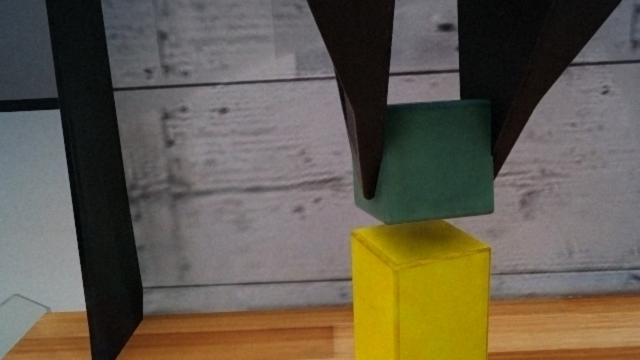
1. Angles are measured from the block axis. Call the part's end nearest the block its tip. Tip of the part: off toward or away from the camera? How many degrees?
Toward, 9°
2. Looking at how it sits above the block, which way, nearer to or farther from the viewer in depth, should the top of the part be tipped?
Toward the viewer
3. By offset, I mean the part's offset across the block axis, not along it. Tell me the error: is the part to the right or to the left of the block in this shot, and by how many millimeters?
To the right, 0.8 millimeters
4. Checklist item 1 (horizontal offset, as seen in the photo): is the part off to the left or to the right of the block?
Right
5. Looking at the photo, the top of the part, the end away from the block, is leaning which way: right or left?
left
